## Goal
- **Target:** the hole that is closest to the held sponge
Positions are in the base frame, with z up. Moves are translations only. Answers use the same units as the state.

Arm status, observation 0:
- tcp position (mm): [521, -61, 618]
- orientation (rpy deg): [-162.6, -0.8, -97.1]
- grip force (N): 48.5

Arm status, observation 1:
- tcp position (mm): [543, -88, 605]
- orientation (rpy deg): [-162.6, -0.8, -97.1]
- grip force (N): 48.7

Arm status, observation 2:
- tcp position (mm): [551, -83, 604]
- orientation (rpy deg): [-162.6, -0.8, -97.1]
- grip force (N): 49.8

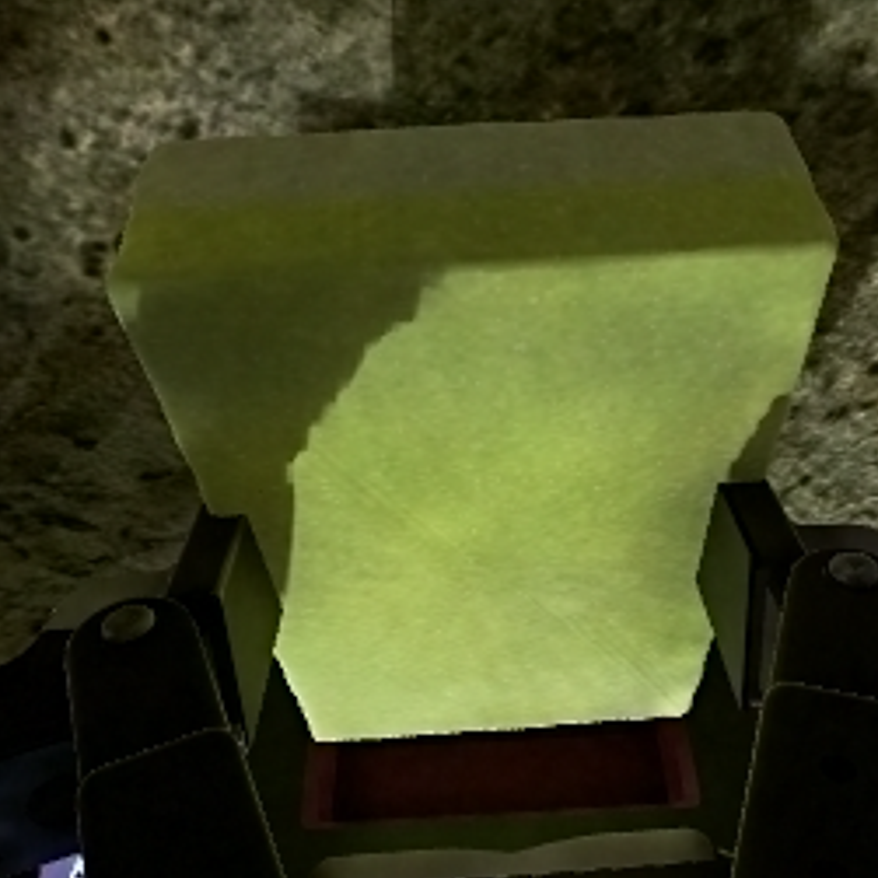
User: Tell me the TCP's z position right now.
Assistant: 604 mm

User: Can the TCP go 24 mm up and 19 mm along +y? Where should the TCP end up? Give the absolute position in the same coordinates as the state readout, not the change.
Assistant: [551, -64, 628]

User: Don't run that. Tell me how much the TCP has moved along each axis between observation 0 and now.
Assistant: [30, -22, -14]
